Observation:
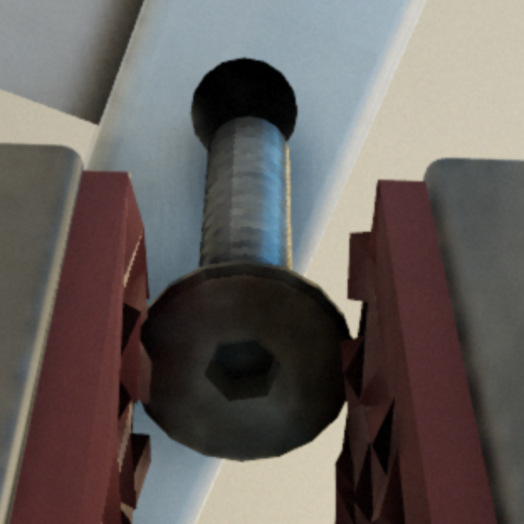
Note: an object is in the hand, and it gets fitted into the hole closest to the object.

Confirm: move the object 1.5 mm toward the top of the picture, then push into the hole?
No. Swing the object's tail end 6° toward the top of the picture, pivoting on its leading end. Then make that move, and push it straight in.
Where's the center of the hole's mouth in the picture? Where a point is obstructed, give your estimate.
[243, 112]
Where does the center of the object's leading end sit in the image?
[248, 151]
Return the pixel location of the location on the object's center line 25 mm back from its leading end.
[243, 361]
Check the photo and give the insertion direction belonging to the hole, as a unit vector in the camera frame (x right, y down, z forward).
[0.01, -0.48, 0.88]
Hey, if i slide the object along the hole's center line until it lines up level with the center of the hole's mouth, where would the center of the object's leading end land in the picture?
[247, 137]
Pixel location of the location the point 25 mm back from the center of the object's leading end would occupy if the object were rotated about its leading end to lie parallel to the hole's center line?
[252, 306]
